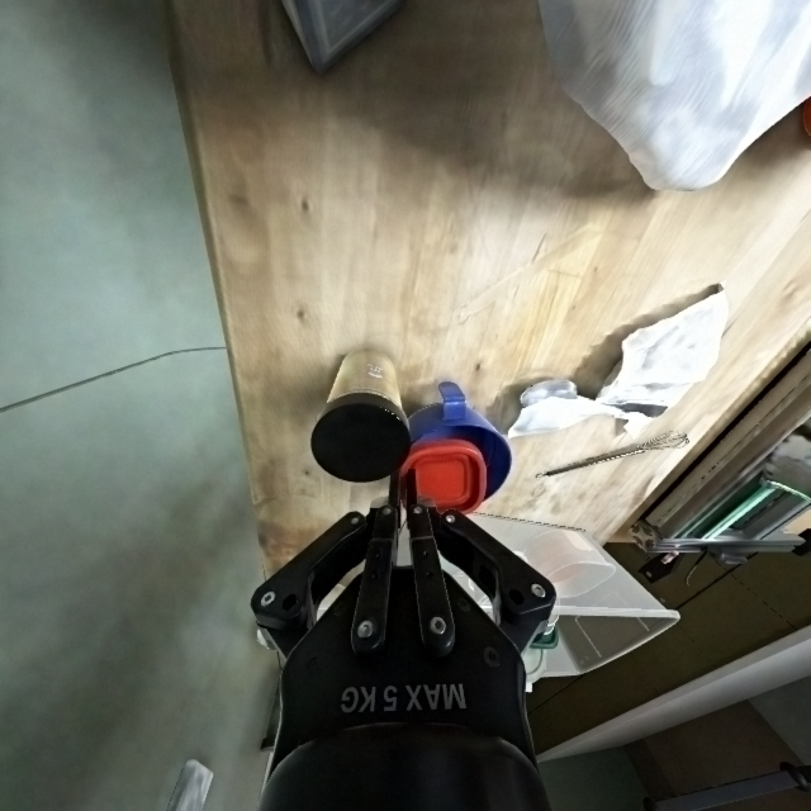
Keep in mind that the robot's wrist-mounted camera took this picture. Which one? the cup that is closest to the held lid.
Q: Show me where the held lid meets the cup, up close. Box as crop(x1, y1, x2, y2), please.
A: crop(270, 350, 530, 610)
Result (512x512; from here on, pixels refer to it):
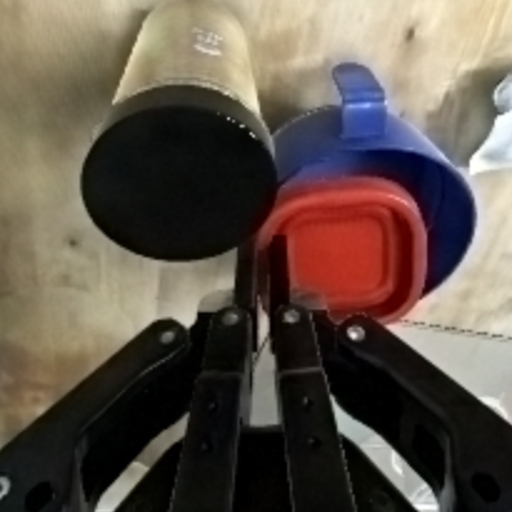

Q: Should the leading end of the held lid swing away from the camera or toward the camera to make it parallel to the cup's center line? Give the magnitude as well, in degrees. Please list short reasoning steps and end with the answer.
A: Leading end at [333, 254]
10 mm back along its center line: [337, 271]
If it were straight, that would be at [339, 274]
The difference has a component of 3.2 px toward the camera
At about 1.78 px/mm, that's 3.2 / 1.78 = 1.8 mm
Its tail end leans asin(1.8 / 10) = 10° that way, so its leading end points away from the camera
Answer: toward, 10°

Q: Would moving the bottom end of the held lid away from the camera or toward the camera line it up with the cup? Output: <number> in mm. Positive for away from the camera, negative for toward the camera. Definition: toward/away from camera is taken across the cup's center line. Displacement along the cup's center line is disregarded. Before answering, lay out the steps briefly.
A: Leading end at [333, 254], cup at [360, 245]
Gap along the axis ≈ 14.2 mm
Pushed straight in, it lands at [325, 230]
Its miss has a component of 25.9 px toward the camera
Scale that way ≈ 1.63 px/mm
Offset = 25.9 / 1.63 = 15.9 mm
Answer: 15.9

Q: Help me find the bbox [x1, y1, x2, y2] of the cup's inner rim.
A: [246, 149, 472, 322]

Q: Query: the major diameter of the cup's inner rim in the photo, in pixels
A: 232 px

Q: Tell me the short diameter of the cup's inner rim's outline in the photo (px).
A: 163 px

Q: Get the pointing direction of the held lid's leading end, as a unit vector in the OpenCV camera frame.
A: [-0.02, -0.34, 0.94]

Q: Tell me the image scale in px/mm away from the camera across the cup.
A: 1.6
